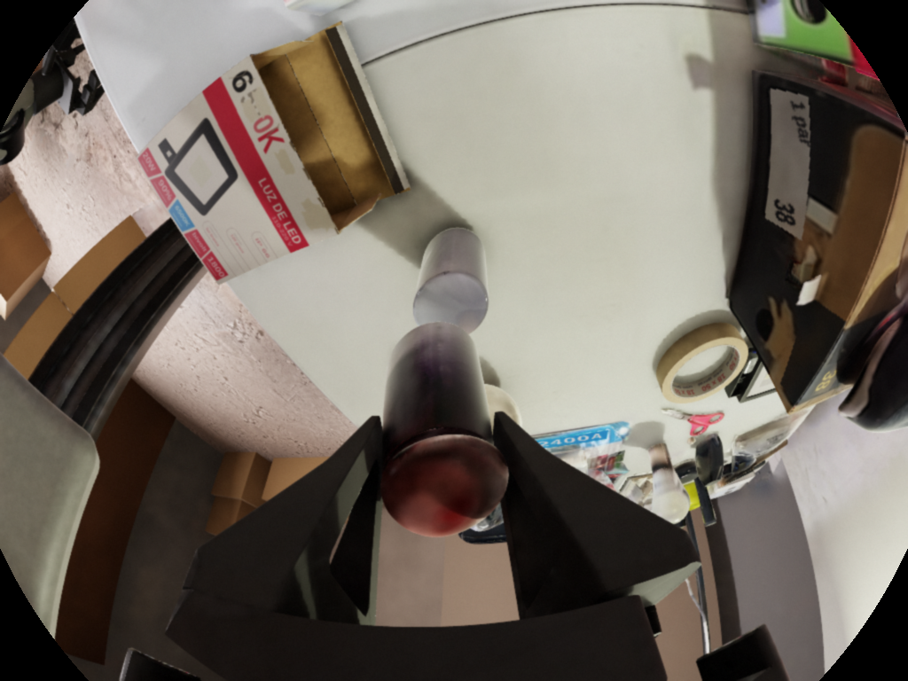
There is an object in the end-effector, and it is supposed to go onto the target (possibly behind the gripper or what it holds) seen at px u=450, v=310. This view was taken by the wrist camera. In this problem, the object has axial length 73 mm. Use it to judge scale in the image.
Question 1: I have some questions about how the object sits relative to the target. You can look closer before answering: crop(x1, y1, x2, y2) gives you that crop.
crop(300, 231, 750, 681)
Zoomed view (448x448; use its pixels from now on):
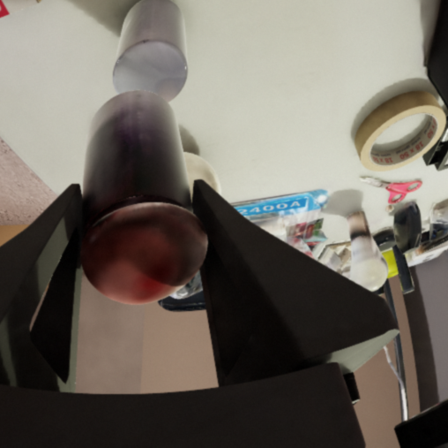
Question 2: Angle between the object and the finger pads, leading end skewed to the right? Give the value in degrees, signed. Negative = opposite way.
-1.6
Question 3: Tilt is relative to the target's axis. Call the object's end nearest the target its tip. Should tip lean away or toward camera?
toward
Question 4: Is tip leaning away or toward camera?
away
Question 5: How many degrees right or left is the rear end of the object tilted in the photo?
5.3° right.
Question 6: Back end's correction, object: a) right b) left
b
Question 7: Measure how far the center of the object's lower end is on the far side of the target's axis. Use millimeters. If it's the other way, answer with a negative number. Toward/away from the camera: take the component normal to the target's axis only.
-0.1
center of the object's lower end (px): [131, 140]
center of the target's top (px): [149, 78]
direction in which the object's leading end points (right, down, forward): [-0.08, -0.47, 0.88]
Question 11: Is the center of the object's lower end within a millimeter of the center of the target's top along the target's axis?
no
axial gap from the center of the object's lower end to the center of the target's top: 42.6 mm
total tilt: 18.9 degrees
